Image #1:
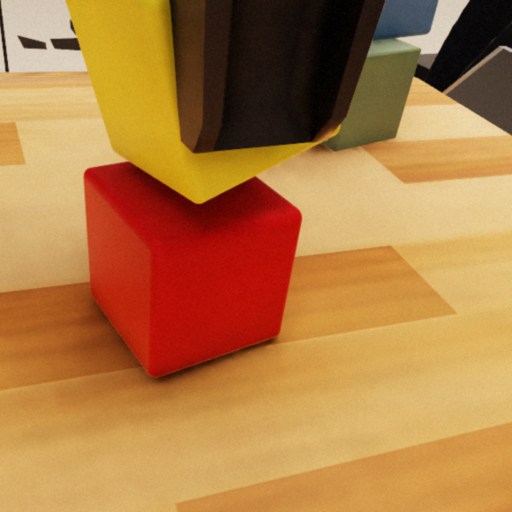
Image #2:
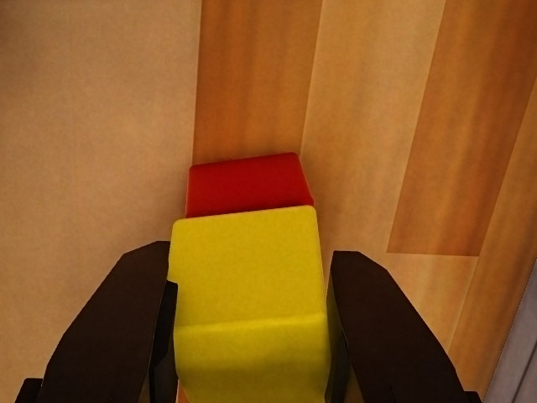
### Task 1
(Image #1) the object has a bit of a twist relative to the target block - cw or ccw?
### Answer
ccw
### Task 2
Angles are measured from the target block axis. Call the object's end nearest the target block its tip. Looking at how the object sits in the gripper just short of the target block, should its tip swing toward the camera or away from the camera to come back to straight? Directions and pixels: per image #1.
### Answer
Its tip should swing 3° toward the camera.
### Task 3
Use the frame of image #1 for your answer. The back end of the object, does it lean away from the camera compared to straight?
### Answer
No
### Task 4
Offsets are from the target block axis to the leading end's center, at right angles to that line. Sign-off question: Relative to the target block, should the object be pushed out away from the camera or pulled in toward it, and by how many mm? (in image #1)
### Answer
In toward the camera, 3.8 mm
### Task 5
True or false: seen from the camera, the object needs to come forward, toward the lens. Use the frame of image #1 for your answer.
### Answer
True
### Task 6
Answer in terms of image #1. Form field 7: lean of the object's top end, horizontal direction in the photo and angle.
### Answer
Left, 15°
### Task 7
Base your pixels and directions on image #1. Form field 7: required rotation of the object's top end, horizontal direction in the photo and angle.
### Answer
Right, 15°
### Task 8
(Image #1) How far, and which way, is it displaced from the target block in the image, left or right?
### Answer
4.8 mm right
